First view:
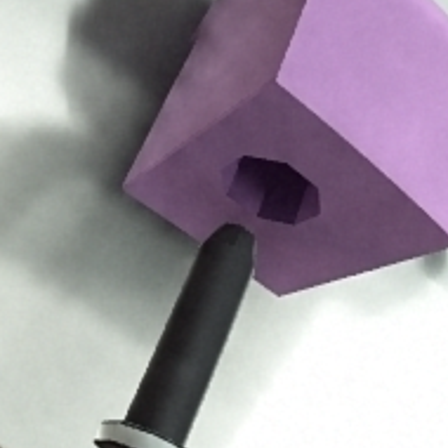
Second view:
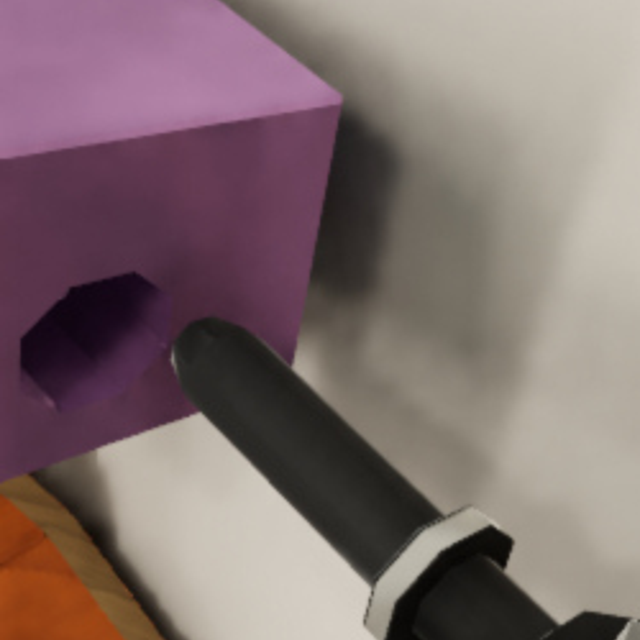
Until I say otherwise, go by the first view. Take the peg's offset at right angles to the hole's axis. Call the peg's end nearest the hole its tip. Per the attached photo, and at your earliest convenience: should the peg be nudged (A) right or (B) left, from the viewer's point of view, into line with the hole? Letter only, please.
A
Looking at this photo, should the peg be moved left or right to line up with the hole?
It should be moved right.
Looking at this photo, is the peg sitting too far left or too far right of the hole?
It's sitting too far left.
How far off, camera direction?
6.0 mm too far from the camera.
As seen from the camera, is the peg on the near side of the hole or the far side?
far
